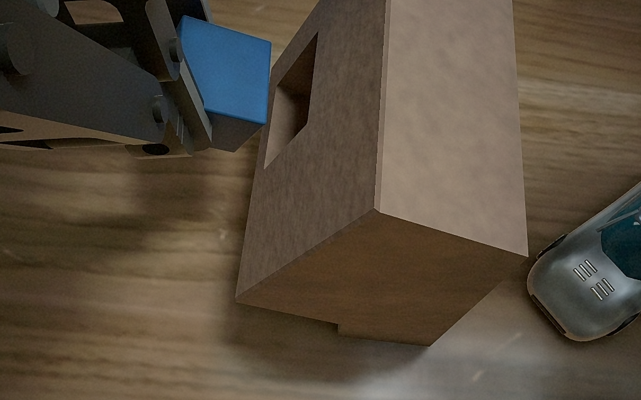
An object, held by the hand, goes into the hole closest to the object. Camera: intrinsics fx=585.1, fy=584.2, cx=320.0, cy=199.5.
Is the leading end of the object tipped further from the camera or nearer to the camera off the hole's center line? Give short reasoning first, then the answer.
If it were straight, the object would be seen about 78° from end-on
It's seen about 73° from end-on
Its tail end leans 78 - 73 = 5° nearer to the camera, so its leading end points further from the camera
Answer: further
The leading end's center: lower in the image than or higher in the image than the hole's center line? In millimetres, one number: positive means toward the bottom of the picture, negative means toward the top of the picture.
2.7
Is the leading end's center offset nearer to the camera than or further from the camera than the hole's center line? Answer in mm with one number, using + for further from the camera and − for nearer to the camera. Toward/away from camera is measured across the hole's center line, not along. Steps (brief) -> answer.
Leading end at (252, 99), hole at (290, 102)
Gap along the axis ≈ 7.4 mm
Pushed straight in, it lands at (276, 107)
Its miss has a component of 11.3 px further from the camera
Scale that way ≈ 0.93 px/mm
Offset = 11.3 / 0.93 = 12.2 mm
Answer: 12.2
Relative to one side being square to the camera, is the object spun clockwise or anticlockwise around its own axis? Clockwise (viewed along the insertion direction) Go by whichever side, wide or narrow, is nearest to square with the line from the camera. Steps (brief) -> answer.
Across its leading end, its midline runs from (249, 140) to (255, 60)
Square to the camera, that would run from (243, 142) to (263, 56)
So it's rolled about 27° anticlockwise
Answer: anticlockwise
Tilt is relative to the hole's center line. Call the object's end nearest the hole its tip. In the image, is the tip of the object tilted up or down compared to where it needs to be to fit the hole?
up
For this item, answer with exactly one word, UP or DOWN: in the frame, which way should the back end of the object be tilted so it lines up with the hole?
UP
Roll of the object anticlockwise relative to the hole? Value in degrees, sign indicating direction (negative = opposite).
-6
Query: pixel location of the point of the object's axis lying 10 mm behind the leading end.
(219, 91)
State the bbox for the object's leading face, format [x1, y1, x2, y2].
[234, 40, 272, 153]
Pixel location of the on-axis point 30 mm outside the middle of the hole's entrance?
(183, 64)
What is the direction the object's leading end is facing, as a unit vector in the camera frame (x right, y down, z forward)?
[0.89, 0.16, 0.43]
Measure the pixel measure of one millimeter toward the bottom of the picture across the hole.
3.7
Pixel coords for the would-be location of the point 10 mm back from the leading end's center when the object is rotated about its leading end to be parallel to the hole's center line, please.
(220, 88)
